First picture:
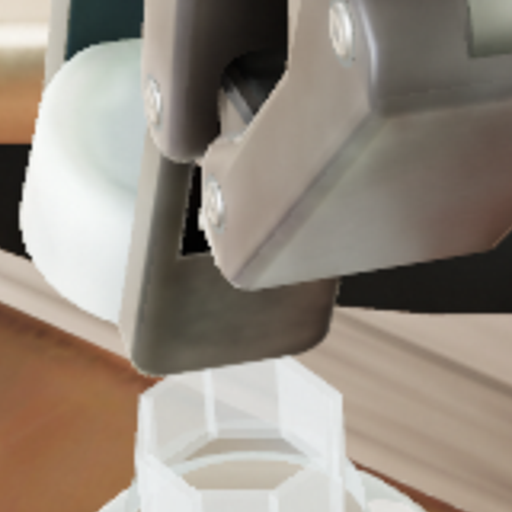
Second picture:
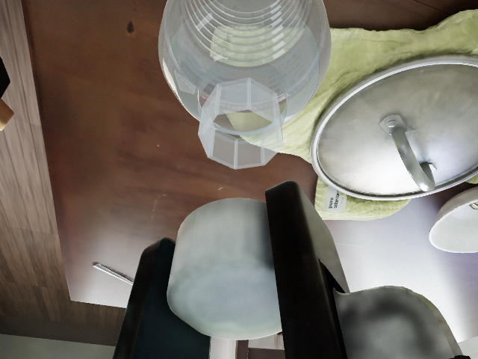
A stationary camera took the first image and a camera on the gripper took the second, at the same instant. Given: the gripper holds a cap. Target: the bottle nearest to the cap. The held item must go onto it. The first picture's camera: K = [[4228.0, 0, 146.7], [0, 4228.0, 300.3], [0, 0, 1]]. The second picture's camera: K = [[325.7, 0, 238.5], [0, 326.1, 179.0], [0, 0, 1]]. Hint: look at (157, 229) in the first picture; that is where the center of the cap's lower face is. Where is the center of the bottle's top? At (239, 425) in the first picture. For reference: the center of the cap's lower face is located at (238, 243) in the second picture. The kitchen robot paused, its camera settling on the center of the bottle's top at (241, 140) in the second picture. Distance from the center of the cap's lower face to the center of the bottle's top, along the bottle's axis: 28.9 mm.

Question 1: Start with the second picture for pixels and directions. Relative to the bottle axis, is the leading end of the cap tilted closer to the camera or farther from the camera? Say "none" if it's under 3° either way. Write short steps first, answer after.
Leading end at (238, 243)
10 mm back along its center line: (238, 278)
If it were straight, that would be at (237, 283)
The difference has a component of 4.0 px closer to the camera
At about 1.9 px/mm, that's 4.0 / 1.9 = 2.1 mm
Its rear end leans asin(2.1 / 10) = 12° that way, so its leading end points farther from the camera
Answer: Farther

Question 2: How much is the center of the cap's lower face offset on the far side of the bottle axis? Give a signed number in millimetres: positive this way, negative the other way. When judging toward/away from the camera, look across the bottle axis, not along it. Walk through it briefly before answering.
The second picture: leading end at (238, 243), bottle at (241, 140)
The first picture: leading end at (157, 229), bottle at (239, 425)
Let g be the gap along the axis, d the offset away from the second picture's camera, and s the offset to the right in the second picture
s ≈ 0.0 mm
In the second picture it looks 25.1 mm out along the axis: 0.67 g + 0.74 d = 25.1
In the first picture it looks -7.3 mm across the axis (right is positive): -0.94 d - 0.34 s = -7.3
Solving: g = 28.9 mm, d = 7.8 mm
Answer: 7.8
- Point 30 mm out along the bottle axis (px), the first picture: (224, 233)
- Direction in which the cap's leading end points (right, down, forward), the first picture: [-0.13, 0.65, 0.74]
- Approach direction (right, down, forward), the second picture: [0.03, -0.75, 0.66]
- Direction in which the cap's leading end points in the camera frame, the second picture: [0.01, -0.60, 0.80]
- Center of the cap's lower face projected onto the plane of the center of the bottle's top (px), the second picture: (241, 159)
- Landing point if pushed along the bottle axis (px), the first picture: (174, 414)

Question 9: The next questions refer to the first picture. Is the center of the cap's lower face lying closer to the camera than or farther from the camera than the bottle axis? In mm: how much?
Farther, 2.7 mm

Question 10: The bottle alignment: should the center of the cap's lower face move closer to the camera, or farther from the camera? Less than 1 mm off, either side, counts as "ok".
Closer

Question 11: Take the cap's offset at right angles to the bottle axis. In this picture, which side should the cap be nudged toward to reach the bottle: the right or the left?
It should be nudged toward the right.

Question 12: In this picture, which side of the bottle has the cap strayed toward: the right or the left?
It has strayed toward the left.
